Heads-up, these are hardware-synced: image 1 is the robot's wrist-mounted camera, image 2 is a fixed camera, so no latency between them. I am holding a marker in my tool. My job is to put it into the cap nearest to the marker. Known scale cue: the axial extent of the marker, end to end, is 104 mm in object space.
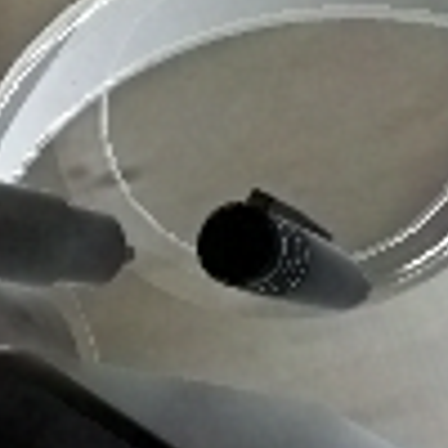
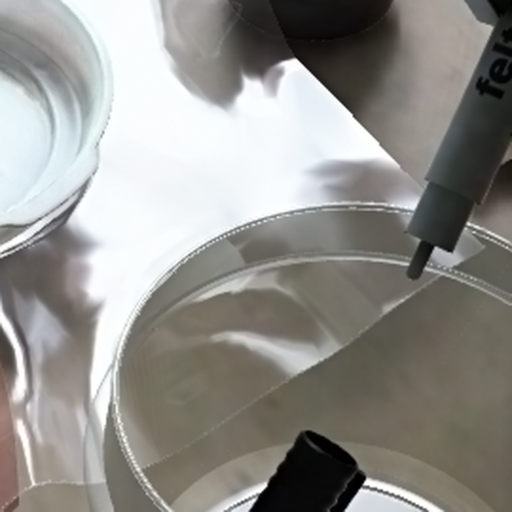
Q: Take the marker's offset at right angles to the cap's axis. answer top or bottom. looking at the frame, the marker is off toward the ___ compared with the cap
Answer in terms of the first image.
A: bottom
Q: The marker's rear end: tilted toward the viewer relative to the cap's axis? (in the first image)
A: no
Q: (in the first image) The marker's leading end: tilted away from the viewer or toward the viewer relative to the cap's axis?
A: toward
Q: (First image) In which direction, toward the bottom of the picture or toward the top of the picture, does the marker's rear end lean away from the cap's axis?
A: down
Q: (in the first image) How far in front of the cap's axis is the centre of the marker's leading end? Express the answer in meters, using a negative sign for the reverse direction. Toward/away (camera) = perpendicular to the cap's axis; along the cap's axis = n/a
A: 0.003
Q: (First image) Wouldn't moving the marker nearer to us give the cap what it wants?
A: No
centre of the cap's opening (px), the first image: (236, 243)
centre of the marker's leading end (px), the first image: (131, 254)
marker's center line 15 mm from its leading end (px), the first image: (50, 241)
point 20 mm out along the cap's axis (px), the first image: (176, 220)
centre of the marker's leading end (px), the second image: (410, 279)
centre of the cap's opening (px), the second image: (330, 448)
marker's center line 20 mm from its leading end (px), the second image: (460, 175)
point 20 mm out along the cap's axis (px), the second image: (391, 357)
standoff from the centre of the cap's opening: 0.034 m
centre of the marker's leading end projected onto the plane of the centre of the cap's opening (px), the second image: (305, 438)
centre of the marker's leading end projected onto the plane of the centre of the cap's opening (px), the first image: (241, 289)
